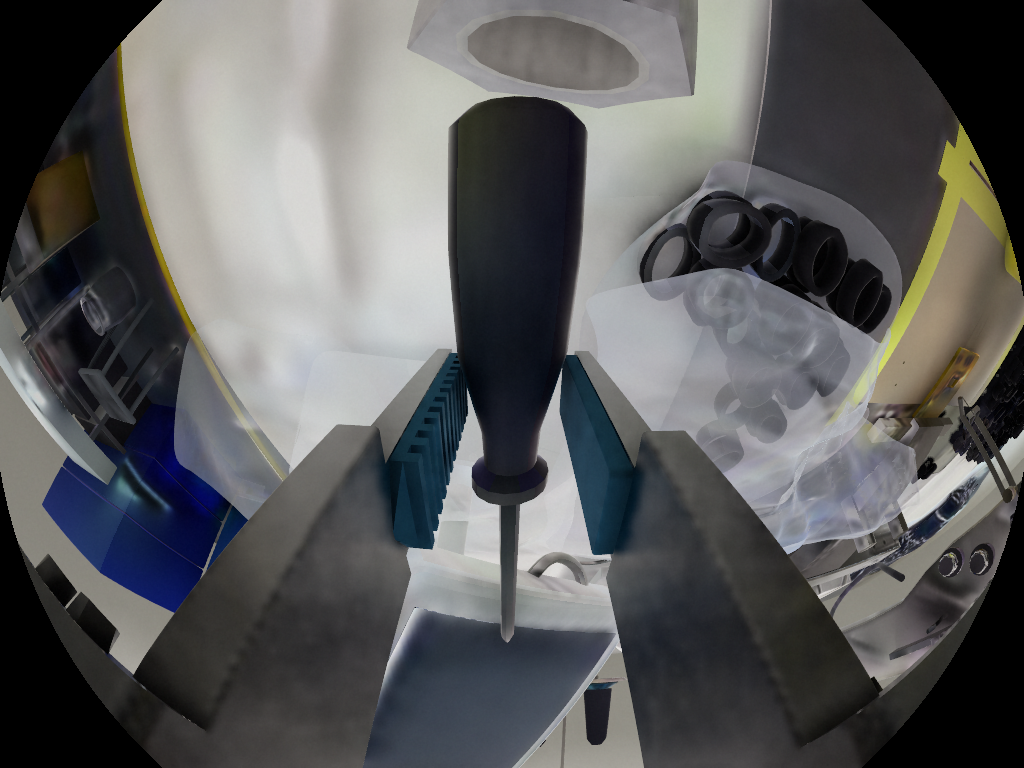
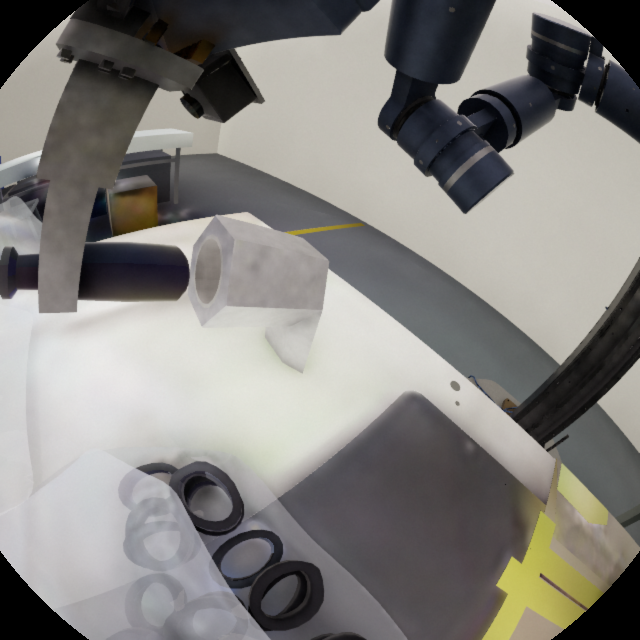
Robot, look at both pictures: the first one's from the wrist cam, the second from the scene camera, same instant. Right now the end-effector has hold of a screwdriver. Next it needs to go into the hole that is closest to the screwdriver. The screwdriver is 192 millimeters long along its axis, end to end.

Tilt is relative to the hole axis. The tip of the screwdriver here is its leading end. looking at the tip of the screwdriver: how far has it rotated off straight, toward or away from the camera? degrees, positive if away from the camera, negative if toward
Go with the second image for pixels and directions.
+6°
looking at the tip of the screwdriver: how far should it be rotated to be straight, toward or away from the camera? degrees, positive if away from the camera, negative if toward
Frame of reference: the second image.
-6°
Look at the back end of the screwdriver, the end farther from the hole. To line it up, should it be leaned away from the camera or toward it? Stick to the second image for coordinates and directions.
Away
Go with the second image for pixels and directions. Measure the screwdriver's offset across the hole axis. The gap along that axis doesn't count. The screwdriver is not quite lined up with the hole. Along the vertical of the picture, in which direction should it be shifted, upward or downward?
Upward
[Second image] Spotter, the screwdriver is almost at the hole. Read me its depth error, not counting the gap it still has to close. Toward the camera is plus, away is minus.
-7 mm
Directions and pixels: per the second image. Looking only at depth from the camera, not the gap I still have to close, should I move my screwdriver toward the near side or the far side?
Toward the near side.
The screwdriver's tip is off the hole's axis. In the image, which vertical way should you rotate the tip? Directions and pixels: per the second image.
Down
